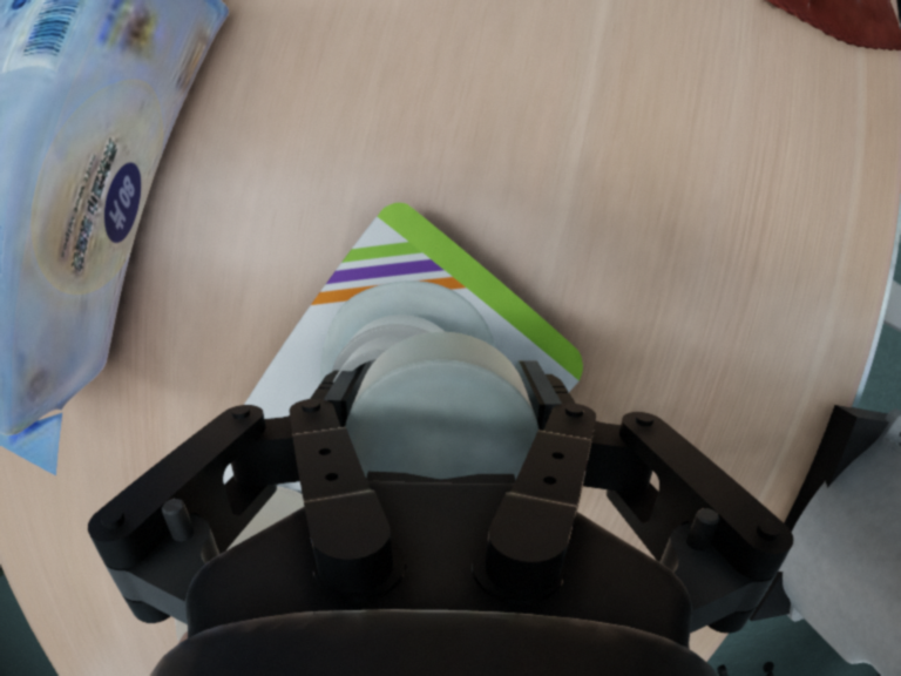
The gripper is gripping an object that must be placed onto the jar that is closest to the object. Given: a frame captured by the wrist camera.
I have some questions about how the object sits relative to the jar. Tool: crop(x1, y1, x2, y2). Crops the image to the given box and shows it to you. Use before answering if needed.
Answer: crop(250, 220, 620, 590)
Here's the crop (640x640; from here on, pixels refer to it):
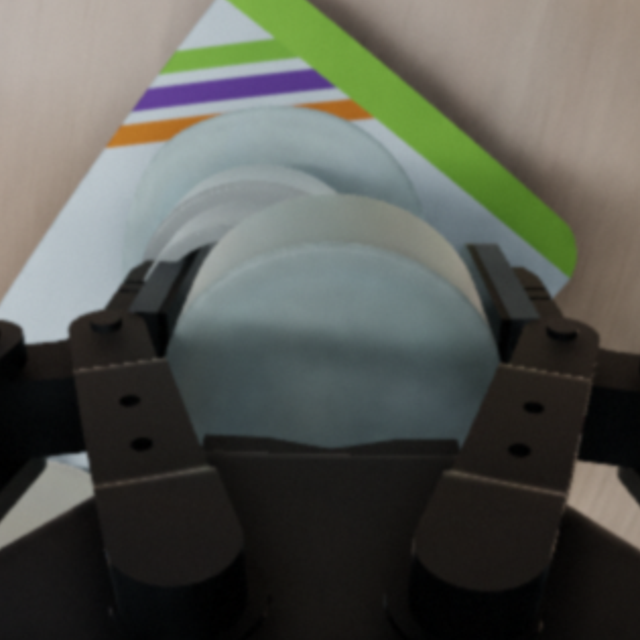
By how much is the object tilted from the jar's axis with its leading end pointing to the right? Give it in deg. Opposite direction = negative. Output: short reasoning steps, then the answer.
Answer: Leading end at [333, 333]
20 mm back along its center line: [332, 393]
If it were straight, that would be at [332, 383]
The difference has a component of 1.6 px to the right
At about 6.37 px/mm, that's 1.6 / 6.37 = 0.3 mm
Its back end leans asin(0.3 / 20) = 1° that way, so its leading end points to the left
So: -1
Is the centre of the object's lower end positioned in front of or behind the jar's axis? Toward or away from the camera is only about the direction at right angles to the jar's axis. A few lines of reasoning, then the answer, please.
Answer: Leading end at [333, 333], jar at [245, 335]
Gap along the axis ≈ 5.3 mm
Pushed straight on, it lands at [333, 322]
Its miss has a component of 26.3 px toward the viewer
Scale that way ≈ 4.88 px/mm
Offset = 26.3 / 4.88 = 5.4 mm
So: in front
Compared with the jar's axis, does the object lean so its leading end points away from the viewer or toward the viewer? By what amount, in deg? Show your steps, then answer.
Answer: Leading end at [333, 333]
20 mm back along its center line: [332, 393]
If it were straight, that would be at [332, 383]
The difference has a component of 10.2 px away from the viewer
At about 5.63 px/mm, that's 10.2 / 5.63 = 1.8 mm
Its back end leans asin(1.8 / 20) = 5° that way, so its leading end points toward the viewer
So: toward, 5 degrees
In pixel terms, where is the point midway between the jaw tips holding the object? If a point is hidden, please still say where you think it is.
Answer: [334, 291]
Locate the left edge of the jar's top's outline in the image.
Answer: [131, 315]
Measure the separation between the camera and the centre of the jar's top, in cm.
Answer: 14.8 cm
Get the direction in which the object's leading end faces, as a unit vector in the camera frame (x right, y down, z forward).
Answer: [-0.01, -0.32, 0.95]
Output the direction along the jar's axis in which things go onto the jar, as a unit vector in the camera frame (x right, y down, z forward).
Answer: [-0.01, -0.23, 0.97]
